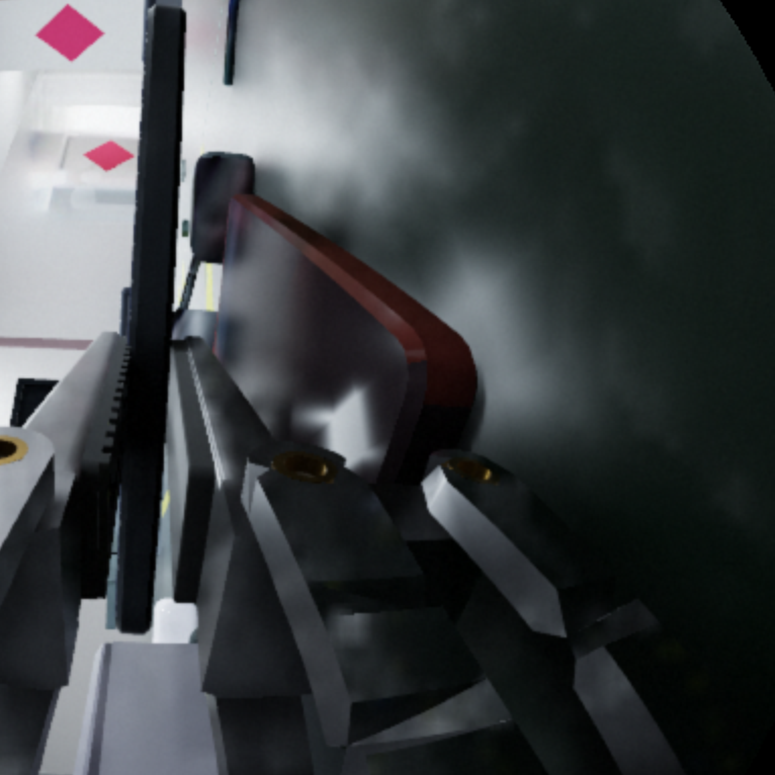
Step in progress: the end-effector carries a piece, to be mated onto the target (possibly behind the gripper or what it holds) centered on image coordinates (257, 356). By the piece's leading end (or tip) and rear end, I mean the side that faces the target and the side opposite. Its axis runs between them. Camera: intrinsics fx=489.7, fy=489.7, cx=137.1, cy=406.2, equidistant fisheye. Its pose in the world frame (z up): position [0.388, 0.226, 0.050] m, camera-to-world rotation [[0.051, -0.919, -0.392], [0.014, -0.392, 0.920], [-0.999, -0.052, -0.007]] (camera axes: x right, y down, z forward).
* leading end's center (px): (163, 353)
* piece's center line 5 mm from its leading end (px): (146, 352)
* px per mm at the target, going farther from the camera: 0.8
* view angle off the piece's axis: 88°
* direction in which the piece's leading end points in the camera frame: [1.00, 0.06, -0.01]
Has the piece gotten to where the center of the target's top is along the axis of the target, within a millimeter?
no
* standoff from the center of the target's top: 28.6 mm
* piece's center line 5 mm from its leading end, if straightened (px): (146, 352)
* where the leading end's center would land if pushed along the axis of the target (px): (254, 359)
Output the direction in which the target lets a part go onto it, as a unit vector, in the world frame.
[0.00, 0.00, -1.00]
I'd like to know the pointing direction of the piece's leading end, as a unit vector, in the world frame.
[0.00, -0.02, -1.00]
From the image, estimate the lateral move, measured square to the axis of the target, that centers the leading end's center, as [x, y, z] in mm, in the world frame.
[1.9, -3.3, 0.0]
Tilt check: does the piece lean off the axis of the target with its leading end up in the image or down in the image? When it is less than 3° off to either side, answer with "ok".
ok
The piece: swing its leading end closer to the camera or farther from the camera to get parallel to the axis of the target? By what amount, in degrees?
farther, 1°
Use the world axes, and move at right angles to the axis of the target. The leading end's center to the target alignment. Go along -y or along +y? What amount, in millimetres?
-y, 3.3 mm
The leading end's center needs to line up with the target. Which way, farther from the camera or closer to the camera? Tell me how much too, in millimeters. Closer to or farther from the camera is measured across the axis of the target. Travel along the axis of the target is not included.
Unclear from this view: somewhere between 7.0 mm closer and 4.0 mm farther. I'd look again from closer, or from another side.
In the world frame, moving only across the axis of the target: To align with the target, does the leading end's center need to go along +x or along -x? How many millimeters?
+x, 1.9 mm
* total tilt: 1°
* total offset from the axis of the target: 3.8 mm
